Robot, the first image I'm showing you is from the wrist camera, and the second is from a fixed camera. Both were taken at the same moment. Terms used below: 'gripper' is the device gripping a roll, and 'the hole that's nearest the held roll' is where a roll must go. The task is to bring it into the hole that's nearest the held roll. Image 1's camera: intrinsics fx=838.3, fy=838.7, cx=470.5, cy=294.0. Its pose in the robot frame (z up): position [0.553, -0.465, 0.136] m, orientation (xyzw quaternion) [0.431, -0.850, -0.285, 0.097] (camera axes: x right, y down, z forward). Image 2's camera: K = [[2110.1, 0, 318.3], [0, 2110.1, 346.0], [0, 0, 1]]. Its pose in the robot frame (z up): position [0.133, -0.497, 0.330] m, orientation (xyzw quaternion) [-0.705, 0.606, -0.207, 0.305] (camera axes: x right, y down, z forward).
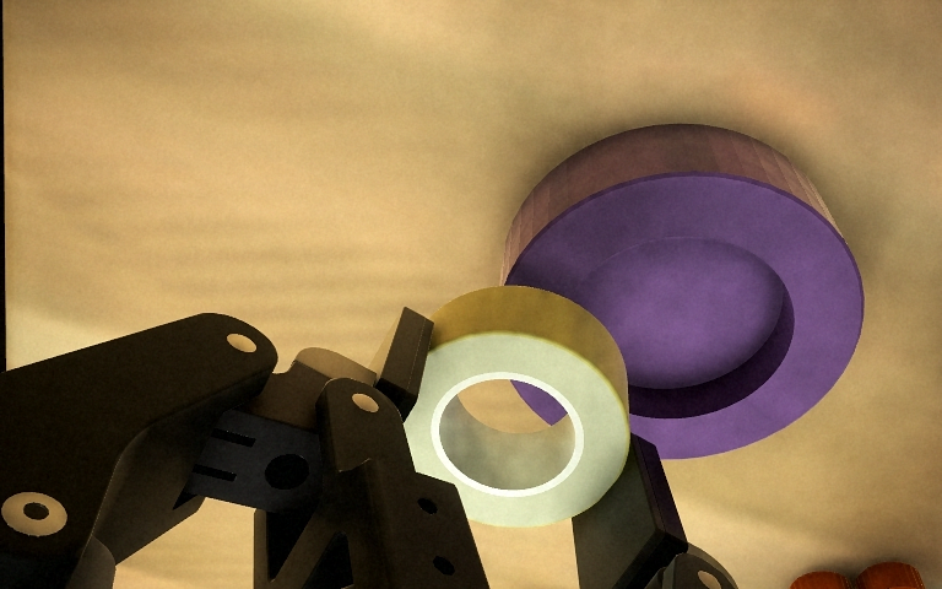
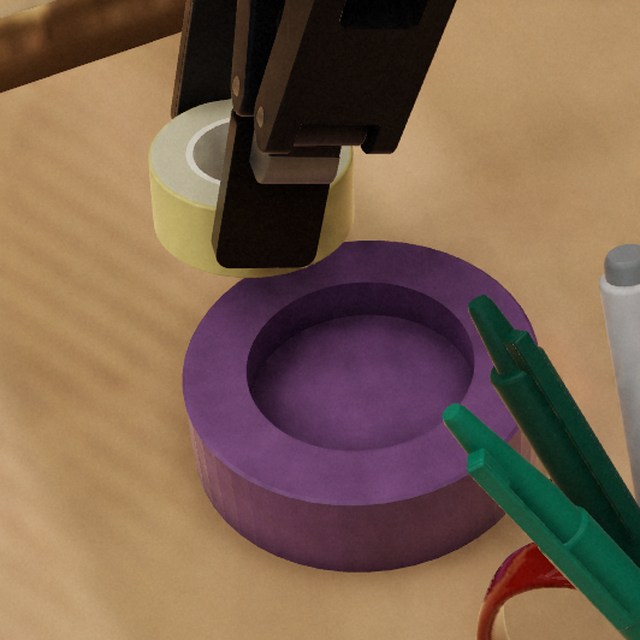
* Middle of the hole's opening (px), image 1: (675, 334)
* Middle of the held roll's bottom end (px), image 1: (515, 382)
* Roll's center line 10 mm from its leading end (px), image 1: (510, 411)
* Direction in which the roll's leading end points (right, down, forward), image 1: [0.14, -0.46, 0.88]
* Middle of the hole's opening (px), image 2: (360, 363)
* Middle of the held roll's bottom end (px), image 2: (254, 217)
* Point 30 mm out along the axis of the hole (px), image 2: (351, 268)
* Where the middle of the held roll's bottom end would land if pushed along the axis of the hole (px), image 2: (263, 283)
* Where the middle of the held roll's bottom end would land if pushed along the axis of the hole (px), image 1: (518, 321)

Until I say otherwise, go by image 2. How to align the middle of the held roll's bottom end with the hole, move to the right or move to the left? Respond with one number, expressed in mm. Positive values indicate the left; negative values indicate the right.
-20

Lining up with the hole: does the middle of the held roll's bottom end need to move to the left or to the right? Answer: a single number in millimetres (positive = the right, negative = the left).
20

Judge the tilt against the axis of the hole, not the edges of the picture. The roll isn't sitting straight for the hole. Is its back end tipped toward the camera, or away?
Away

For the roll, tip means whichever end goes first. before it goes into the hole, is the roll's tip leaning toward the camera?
yes

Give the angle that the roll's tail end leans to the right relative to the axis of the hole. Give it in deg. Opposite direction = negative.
4

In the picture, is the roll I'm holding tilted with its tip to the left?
Yes

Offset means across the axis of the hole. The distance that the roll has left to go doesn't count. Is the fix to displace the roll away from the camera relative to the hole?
No

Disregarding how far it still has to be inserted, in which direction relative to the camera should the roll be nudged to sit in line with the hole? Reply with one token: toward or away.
toward

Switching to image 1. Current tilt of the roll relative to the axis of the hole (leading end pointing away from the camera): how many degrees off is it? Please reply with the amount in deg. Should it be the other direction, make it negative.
7

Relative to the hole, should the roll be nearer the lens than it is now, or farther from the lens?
Farther

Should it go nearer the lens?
No
